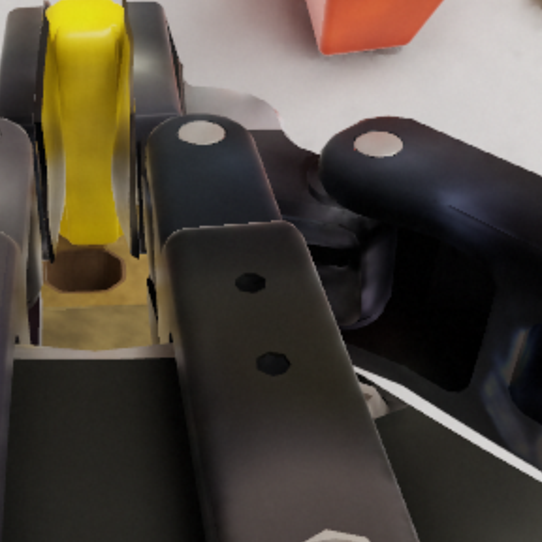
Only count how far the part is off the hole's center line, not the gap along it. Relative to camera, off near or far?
Far

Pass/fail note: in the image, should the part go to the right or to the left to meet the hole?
To the left

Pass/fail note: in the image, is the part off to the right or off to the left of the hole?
Off to the right

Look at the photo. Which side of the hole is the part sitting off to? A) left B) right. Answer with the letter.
B

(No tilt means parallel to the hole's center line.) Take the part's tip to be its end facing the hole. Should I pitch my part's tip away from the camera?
No.

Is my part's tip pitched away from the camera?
Yes.

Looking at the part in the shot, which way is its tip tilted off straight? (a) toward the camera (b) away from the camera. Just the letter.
b
